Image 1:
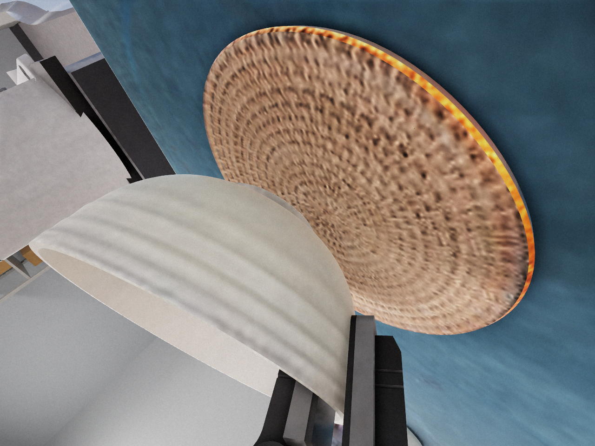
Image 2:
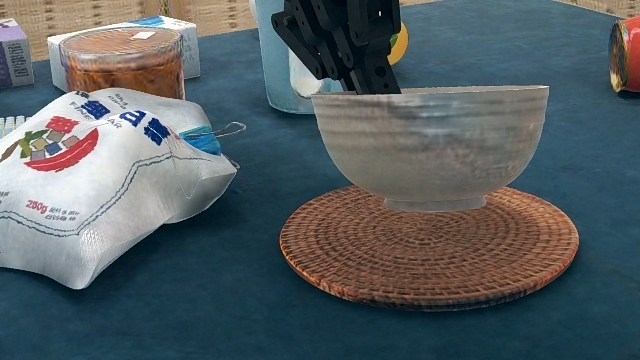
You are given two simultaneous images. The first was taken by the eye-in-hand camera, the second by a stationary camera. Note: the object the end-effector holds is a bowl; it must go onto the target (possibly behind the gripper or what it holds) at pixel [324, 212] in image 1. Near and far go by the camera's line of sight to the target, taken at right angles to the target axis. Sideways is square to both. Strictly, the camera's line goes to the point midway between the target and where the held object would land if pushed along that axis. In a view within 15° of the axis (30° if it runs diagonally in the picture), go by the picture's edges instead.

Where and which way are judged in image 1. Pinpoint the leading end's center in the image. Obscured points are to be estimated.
[264, 223]

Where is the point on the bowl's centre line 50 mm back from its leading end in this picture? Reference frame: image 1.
[201, 325]

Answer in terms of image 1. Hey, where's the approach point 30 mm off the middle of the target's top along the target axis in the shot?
[280, 256]

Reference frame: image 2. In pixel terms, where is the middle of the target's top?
[424, 230]

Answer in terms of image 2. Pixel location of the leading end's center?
[434, 205]

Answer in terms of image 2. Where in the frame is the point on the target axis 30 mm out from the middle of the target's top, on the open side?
[424, 176]

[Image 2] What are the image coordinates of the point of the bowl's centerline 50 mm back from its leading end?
[431, 104]

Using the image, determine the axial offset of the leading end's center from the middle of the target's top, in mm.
21.1 mm

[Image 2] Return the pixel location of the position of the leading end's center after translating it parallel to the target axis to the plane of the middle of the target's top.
[434, 243]

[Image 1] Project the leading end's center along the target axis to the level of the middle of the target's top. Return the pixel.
[294, 195]

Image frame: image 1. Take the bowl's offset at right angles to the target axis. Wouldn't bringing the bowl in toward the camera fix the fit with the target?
Yes

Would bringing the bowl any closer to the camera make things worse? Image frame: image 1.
No

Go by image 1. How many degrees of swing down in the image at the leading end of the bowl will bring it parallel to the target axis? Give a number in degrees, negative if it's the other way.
14.0

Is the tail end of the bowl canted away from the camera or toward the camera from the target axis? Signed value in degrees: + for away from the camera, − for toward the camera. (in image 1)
-4.8

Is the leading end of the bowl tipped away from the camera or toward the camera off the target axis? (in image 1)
away
